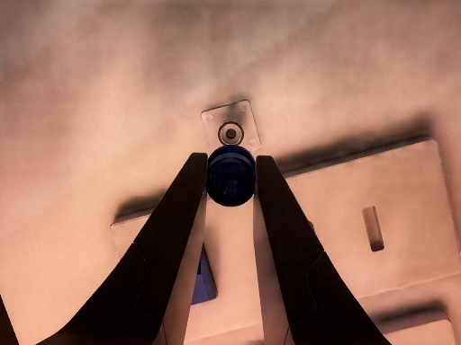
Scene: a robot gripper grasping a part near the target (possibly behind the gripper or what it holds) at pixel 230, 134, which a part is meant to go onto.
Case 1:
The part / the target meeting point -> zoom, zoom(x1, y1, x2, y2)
zoom(180, 60, 320, 200)
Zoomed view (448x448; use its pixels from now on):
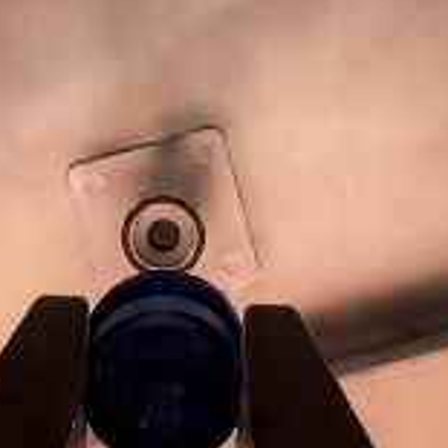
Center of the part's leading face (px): (164, 348)
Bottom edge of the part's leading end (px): (164, 426)
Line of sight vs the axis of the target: 6°
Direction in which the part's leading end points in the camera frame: [0.01, -0.24, 0.97]
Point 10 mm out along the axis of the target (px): (162, 248)
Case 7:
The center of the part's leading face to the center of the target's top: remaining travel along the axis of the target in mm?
Unclear from nearly end-on: about 14 to 30 mm. A look from the side would help.
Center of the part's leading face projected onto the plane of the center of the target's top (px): (164, 315)
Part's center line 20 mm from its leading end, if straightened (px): (163, 392)
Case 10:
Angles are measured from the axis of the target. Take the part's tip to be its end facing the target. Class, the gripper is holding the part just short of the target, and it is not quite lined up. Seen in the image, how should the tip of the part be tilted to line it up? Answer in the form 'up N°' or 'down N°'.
down 4°
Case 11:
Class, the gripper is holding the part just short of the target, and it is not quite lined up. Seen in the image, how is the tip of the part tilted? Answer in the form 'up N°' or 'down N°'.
up 4°
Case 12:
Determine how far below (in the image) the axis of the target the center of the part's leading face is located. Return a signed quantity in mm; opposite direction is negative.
+7.8
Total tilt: 4°
